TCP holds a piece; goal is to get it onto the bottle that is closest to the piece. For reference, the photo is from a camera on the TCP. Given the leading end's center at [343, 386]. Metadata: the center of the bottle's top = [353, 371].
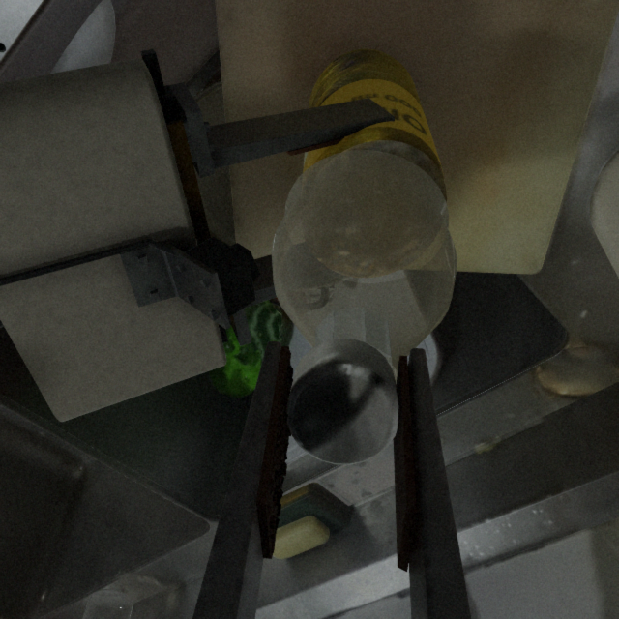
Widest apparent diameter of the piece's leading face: 103 px
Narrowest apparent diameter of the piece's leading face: 93 px
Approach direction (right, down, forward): [0.05, -0.64, 0.77]
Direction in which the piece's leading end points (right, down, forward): [0.07, -0.31, 0.95]
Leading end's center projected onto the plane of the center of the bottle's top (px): [344, 370]
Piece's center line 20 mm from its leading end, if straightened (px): [343, 441]
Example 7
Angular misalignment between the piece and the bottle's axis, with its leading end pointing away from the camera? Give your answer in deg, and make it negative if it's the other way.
22
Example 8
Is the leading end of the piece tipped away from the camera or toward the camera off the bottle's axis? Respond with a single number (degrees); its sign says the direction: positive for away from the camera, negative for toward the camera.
22
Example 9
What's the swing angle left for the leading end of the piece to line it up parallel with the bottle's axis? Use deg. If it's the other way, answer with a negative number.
1
